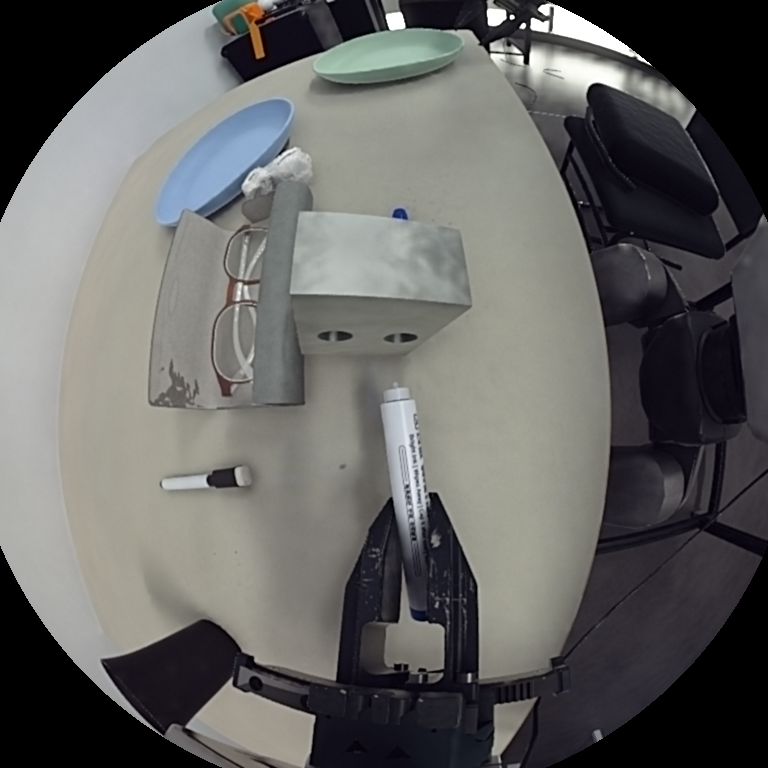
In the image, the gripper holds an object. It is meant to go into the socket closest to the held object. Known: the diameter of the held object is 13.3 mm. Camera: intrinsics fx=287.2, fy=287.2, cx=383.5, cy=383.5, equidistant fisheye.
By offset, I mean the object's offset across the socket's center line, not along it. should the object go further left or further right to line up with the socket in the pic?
further right
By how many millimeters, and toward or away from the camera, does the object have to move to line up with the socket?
7.2 mm away from the camera.
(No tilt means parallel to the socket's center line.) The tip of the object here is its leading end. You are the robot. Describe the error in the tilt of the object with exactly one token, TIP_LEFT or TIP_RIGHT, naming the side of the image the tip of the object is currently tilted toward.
TIP_LEFT
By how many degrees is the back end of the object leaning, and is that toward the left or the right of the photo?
6°, toward the right.
